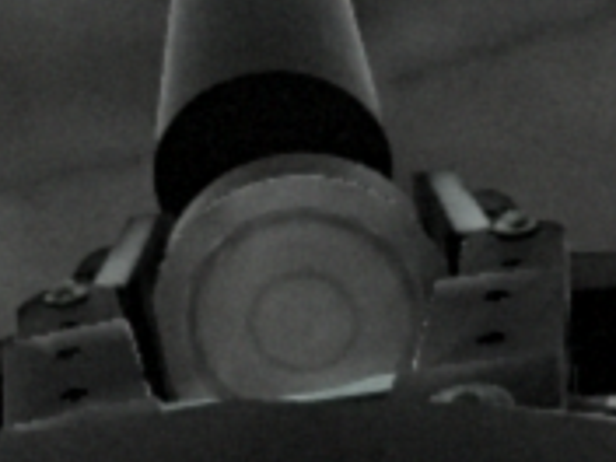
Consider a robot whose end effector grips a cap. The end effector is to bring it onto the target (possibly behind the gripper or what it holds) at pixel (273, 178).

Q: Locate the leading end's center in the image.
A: (302, 289)

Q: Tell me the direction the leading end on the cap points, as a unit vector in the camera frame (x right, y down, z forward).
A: [-0.02, -0.07, 1.00]

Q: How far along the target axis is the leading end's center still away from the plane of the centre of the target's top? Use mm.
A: 29.4 mm

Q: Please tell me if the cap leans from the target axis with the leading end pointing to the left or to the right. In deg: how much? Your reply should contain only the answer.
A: Right, 2°

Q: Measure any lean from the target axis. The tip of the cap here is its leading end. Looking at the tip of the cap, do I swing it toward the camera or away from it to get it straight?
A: Toward

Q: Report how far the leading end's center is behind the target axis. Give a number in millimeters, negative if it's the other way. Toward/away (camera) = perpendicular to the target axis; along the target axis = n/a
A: 0.4
